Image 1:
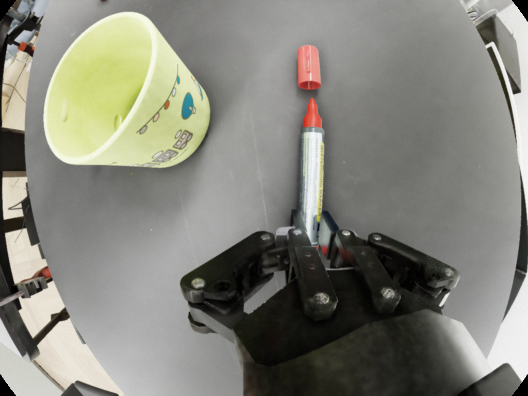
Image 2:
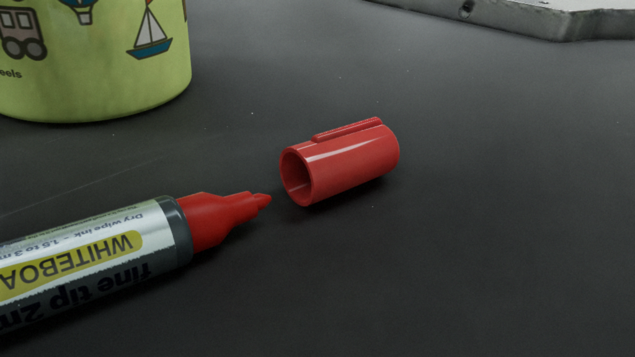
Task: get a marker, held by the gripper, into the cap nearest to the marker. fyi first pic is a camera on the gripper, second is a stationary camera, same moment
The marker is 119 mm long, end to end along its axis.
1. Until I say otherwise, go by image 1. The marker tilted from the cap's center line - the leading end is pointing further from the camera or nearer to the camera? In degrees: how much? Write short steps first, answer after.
If it were straight, the marker would be seen about 69° from end-on
It's seen about 68° from end-on
Its rear end leans 69 - 68 = 1° nearer to the camera, so its leading end points further from the camera
Answer: 1 degree further

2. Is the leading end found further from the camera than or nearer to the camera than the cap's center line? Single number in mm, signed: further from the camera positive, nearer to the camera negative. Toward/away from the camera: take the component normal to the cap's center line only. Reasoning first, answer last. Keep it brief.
Image 1: leading end at [312, 97], cap at [309, 85]
Image 2: leading end at [270, 197], cap at [295, 177]
Let g be the gap along the axis, d the offset away from image 1's camera, and s the offset to the right in image 1
s ≈ 1.8 mm
In image 1 it looks 9.9 mm out along the axis: 0.91 g + 0.41 d = 9.9
In image 2 it looks 3.1 mm across the axis (down is positive): 0.88 d + 0.47 s = 3.1
Solving: g = 9.7 mm, d = 2.6 mm
Answer: +2.6

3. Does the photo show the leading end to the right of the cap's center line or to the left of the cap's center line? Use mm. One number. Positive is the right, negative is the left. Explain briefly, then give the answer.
Leading end at [312, 97], cap at [309, 85]
Gap along the axis ≈ 9.7 mm
Pushed straight in, it lands at [311, 86]
Its miss has a component of 2.2 px to the right
Scale that way ≈ 1.26 px/mm
Offset = 2.2 / 1.26 = 1.7 mm
Answer: +1.7
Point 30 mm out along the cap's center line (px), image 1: [310, 121]
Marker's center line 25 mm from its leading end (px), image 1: [312, 127]
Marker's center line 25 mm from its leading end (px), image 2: [184, 226]
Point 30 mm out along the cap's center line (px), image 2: [198, 211]
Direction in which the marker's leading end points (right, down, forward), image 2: [0.80, -0.27, 0.53]
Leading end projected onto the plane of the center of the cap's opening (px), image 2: [299, 187]
